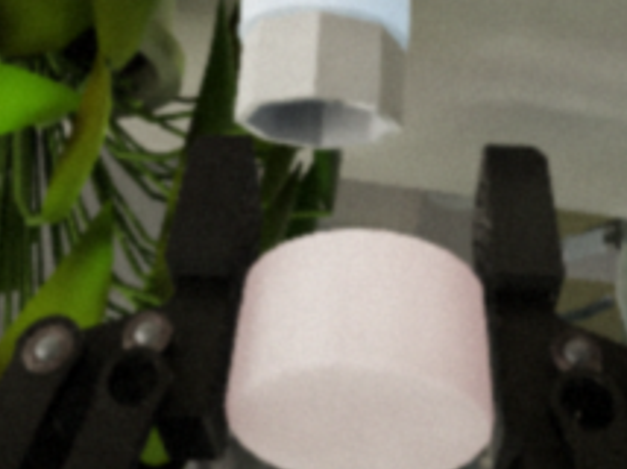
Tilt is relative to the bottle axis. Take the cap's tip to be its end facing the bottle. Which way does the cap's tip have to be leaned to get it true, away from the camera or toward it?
Toward

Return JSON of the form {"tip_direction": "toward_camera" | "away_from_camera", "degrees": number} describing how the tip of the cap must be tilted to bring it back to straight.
{"tip_direction": "toward_camera", "degrees": 23.9}

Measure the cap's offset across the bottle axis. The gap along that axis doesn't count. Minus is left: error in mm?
7.3 mm

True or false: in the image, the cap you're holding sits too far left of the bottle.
False

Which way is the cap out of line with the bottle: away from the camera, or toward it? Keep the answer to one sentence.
It is out of line toward the camera.

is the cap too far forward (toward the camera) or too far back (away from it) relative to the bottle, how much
too far forward, 9.1 mm
